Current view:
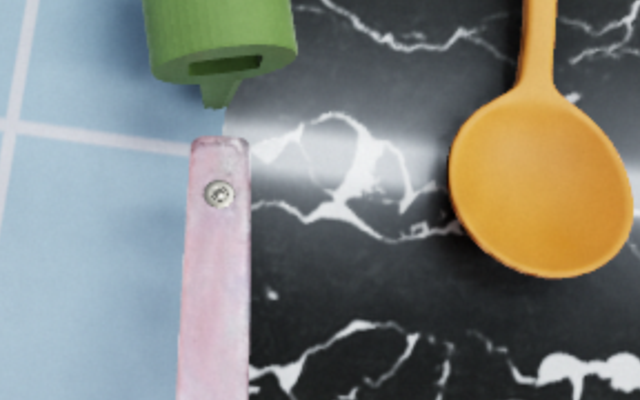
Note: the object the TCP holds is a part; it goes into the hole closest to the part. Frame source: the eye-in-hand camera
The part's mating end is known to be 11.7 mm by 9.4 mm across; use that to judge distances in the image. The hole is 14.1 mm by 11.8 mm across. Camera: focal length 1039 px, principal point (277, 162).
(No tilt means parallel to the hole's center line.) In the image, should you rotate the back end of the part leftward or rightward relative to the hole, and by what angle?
Rightward, 9°

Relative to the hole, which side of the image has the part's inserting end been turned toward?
Right

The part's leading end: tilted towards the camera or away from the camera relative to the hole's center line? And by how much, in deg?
20° away

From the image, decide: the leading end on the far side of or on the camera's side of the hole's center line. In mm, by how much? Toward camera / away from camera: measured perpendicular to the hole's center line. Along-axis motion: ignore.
0.4 mm to the camera's side
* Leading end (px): (220, 145)
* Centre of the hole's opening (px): (225, 65)
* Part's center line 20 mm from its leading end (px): (217, 243)
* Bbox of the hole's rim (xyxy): [187, 53, 264, 77]
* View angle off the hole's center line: 76°
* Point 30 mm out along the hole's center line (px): (247, 221)
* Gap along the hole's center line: 15.1 mm
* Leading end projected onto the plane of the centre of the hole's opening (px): (210, 67)
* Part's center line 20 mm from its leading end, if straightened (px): (235, 251)
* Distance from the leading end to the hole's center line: 2.9 mm
